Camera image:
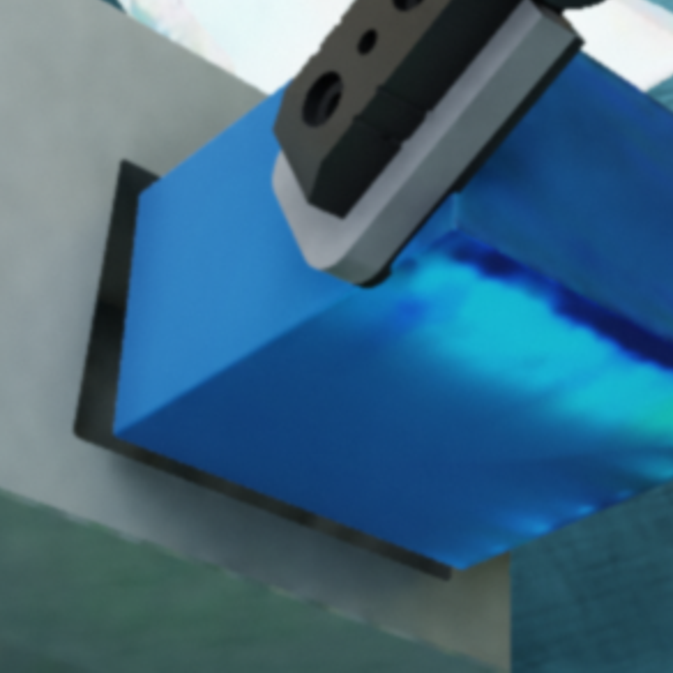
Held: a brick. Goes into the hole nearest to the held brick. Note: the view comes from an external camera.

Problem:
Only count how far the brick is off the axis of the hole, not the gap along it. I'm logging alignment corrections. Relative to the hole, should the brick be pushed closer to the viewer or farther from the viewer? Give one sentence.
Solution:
It should be pushed farther from the viewer.

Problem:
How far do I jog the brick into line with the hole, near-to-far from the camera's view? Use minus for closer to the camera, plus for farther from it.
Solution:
+1 mm

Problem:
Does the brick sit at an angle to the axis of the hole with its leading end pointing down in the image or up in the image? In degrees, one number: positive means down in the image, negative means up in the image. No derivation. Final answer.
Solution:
3

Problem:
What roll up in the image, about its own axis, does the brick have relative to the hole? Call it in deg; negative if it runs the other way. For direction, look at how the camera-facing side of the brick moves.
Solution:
0

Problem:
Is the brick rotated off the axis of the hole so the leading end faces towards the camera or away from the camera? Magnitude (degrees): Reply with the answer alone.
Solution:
Towards, 2 deg

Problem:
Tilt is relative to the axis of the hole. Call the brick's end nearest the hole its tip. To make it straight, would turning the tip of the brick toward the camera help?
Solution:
No

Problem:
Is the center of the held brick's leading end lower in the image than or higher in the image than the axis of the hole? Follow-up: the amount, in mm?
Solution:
Lower, 2 mm

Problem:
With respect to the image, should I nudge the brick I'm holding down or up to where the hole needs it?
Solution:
up

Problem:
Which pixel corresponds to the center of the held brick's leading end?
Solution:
[303, 386]

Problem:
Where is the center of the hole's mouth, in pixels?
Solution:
[290, 374]

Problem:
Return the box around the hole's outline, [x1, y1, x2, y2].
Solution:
[71, 157, 458, 583]

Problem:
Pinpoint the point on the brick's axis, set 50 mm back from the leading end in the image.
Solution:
[561, 243]

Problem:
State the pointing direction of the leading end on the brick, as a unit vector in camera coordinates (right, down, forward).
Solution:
[-0.66, 0.46, 0.59]

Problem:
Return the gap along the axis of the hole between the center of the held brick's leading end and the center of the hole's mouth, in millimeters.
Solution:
3 mm

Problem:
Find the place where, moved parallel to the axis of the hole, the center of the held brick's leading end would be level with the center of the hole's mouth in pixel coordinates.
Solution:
[291, 391]

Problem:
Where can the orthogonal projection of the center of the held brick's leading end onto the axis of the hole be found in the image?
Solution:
[302, 369]

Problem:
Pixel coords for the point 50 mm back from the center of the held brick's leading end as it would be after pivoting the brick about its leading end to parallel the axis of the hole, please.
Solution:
[563, 268]
